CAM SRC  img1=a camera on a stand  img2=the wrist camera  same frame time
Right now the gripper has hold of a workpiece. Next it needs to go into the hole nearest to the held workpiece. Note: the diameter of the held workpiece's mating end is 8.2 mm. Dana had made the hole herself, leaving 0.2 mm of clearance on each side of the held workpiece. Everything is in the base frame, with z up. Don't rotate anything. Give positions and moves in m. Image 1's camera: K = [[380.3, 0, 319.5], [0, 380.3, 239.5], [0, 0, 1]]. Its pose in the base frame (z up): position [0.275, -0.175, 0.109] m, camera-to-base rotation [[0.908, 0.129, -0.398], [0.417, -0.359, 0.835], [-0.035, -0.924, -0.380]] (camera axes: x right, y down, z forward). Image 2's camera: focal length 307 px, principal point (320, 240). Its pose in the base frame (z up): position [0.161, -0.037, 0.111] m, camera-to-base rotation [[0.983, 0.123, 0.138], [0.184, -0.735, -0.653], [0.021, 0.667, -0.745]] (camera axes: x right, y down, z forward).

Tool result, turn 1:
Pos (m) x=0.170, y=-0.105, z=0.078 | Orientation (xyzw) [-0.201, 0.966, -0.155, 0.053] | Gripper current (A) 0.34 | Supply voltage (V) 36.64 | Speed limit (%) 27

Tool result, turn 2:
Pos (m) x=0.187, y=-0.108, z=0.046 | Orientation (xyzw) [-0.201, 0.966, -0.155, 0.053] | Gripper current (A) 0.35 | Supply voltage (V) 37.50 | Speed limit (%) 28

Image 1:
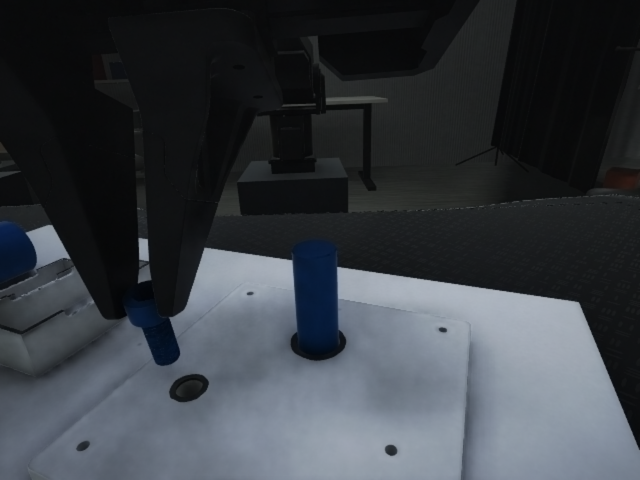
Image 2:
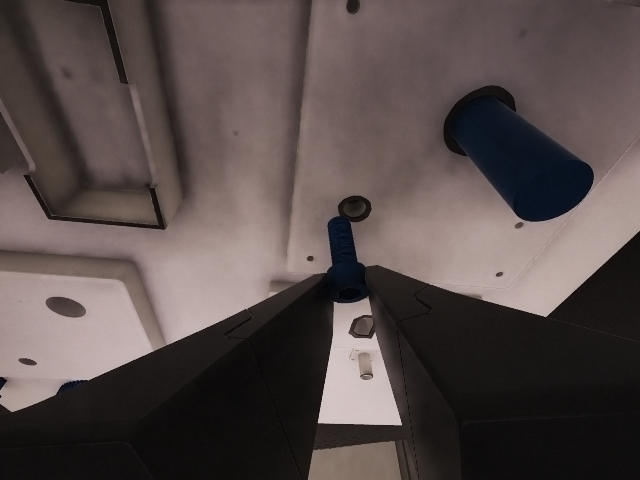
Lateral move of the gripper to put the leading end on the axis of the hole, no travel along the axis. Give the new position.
x=0.194, y=-0.108, z=0.046
